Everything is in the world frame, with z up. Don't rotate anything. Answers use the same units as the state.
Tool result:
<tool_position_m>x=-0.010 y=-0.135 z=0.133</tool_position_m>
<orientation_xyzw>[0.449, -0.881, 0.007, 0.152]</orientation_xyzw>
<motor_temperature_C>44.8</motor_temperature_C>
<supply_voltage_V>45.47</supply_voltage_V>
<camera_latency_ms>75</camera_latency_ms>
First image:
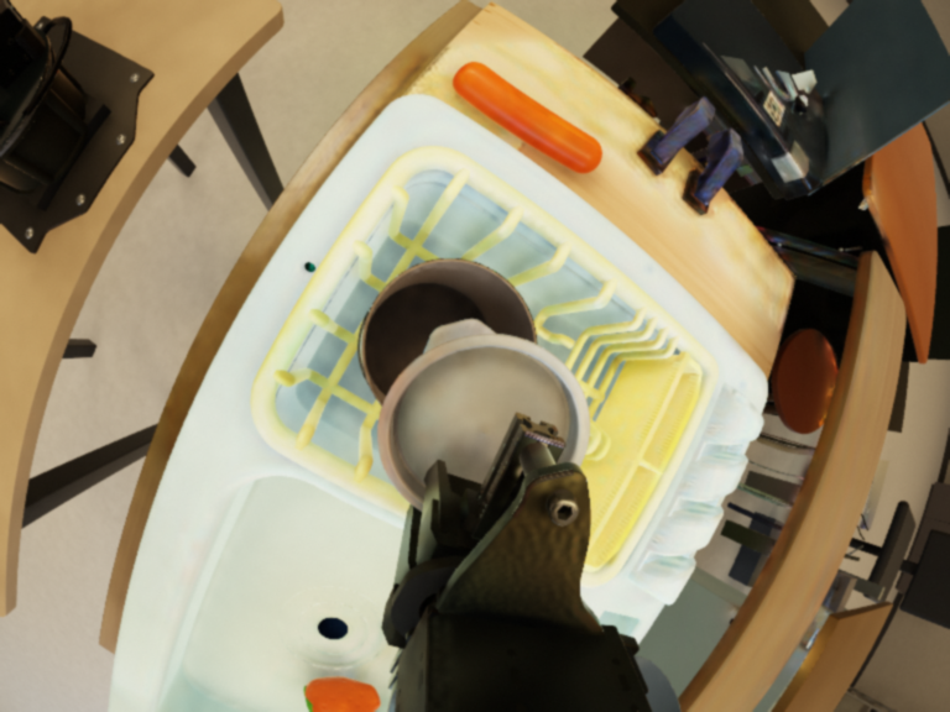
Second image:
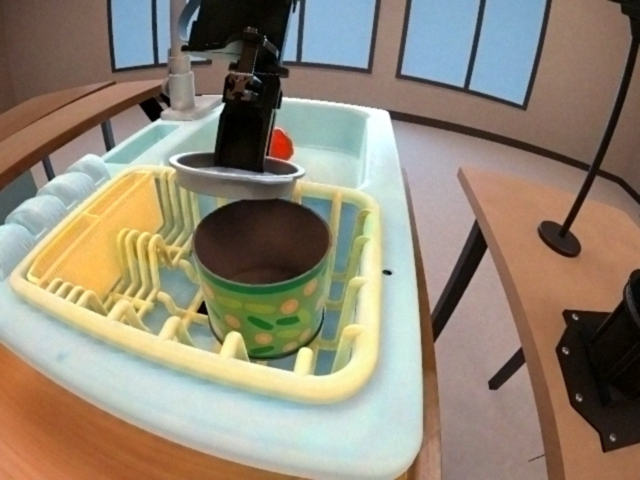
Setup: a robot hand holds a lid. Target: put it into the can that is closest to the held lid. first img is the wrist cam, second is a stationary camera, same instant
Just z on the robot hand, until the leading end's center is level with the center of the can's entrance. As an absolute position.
x=-0.010 y=-0.135 z=0.119
